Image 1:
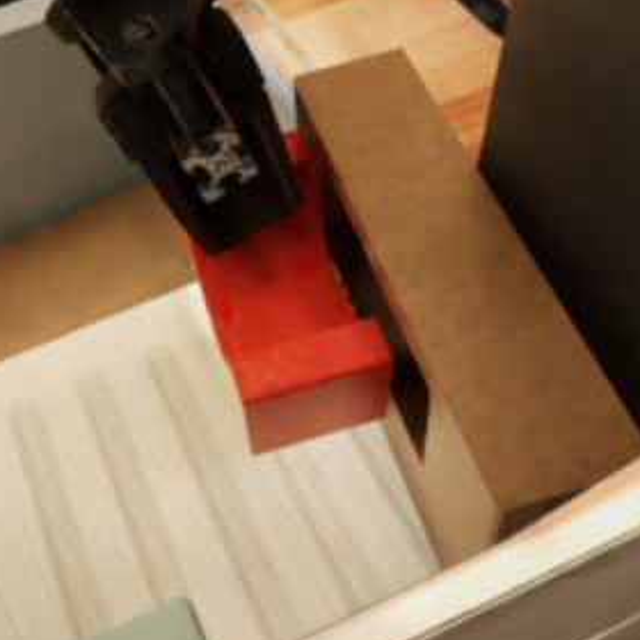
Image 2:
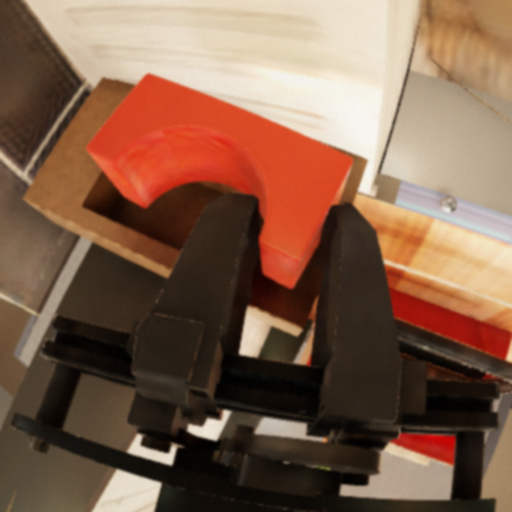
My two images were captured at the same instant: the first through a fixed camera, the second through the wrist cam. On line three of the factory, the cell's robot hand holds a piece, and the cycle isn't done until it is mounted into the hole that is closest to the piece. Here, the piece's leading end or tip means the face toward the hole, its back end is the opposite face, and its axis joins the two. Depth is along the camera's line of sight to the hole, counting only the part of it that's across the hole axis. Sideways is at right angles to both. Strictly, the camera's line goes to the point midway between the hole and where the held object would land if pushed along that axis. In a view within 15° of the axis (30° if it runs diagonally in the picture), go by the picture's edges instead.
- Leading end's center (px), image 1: [340, 269]
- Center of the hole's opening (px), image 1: [369, 304]
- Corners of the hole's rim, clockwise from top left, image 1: [319, 154], [430, 392], [423, 468], [324, 240]
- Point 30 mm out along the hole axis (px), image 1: [228, 343]
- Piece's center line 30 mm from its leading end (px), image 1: [208, 306]
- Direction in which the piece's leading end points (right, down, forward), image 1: [0.96, -0.27, 0.05]
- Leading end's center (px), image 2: [225, 201]
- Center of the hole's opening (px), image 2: [179, 200]
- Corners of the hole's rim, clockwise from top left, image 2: [123, 136], [289, 195], [250, 281], [81, 206]
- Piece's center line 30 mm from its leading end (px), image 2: [210, 149]
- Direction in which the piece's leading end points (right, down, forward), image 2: [0.12, 0.33, 0.94]
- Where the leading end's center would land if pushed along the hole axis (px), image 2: [226, 203]
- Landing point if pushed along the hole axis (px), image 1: [346, 267]
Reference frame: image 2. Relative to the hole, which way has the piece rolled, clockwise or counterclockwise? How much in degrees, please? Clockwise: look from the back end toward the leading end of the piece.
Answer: Clockwise, 6°
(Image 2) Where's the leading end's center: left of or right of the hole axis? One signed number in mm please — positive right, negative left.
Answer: 13
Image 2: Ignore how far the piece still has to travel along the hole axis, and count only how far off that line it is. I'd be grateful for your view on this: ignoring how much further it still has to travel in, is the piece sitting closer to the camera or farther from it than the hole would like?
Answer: closer
